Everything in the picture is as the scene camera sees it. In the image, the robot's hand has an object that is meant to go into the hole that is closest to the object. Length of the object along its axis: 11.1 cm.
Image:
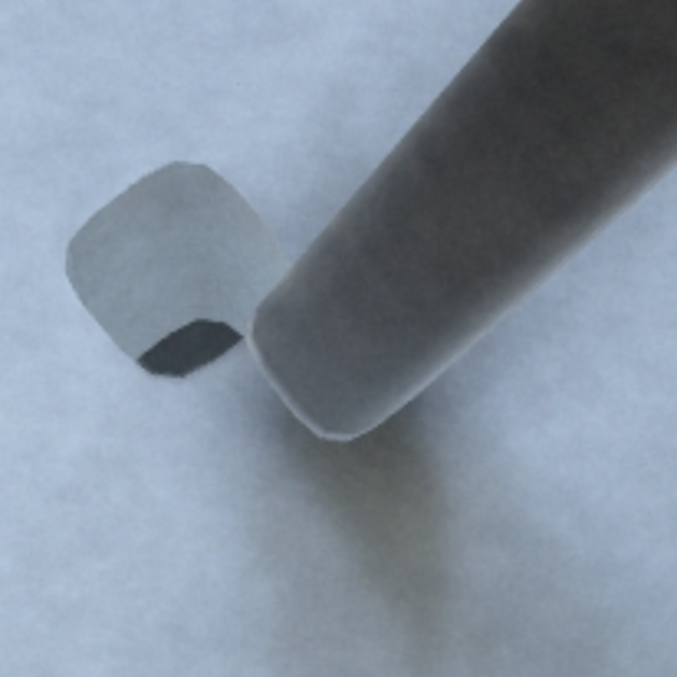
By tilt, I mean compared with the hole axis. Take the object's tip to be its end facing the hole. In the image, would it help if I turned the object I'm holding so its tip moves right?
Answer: Yes
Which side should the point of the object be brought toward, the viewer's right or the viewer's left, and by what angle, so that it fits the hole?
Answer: The viewer's right, 11°
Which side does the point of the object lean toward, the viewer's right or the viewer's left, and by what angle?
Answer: The viewer's left, 11°
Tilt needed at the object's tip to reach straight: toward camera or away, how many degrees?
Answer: Toward, 5°
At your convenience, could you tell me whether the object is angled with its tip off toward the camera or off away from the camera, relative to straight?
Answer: Away
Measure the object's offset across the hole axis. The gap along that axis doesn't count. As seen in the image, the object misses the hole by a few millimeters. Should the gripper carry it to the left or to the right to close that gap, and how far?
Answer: To the left, 6.5 mm
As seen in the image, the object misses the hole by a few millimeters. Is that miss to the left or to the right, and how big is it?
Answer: To the right, 6.5 mm
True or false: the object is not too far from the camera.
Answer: True
